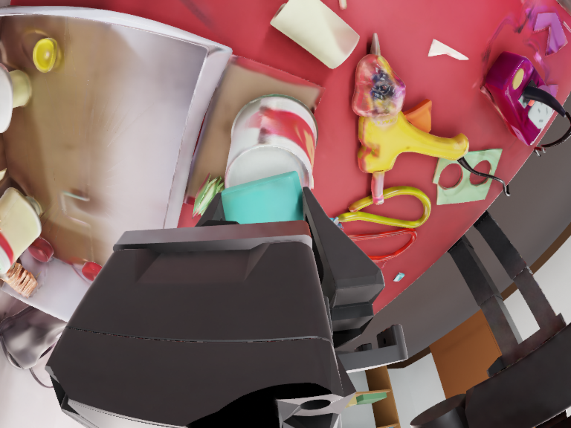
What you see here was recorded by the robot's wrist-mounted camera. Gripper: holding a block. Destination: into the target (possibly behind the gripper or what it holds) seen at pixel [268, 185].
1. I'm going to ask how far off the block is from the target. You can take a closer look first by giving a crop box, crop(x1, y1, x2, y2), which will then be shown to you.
crop(180, 110, 380, 310)
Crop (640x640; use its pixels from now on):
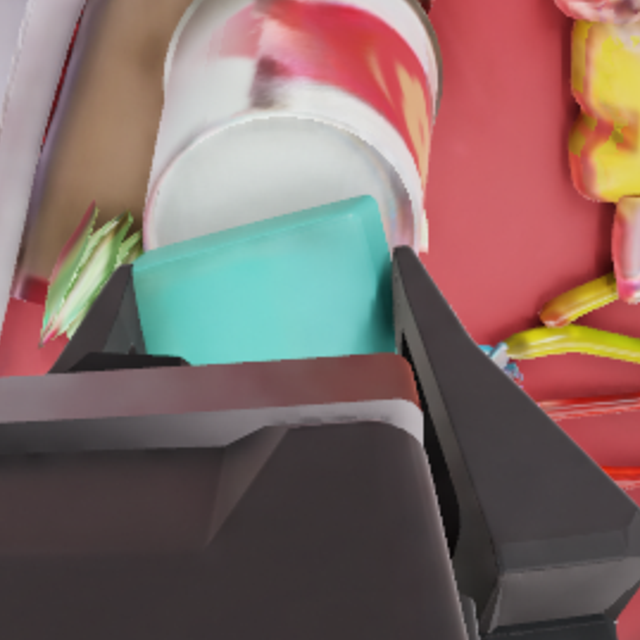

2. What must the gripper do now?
Swing the block's back end 7° to the far side, pivoting on its leading end. Shift the block 14.4 mm to the near side. Then push it straight in.

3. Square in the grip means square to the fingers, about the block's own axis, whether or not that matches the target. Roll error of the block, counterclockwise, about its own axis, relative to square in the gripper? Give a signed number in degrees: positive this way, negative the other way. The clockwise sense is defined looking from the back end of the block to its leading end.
11

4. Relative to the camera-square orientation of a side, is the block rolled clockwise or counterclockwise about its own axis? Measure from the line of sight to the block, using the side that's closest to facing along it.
Counterclockwise
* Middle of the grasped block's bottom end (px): (281, 312)
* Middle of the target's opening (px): (283, 242)
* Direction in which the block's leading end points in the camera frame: [-0.05, -0.53, 0.85]
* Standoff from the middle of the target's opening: 2.8 mm
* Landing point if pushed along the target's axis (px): (281, 303)
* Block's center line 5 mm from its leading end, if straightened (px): (282, 328)
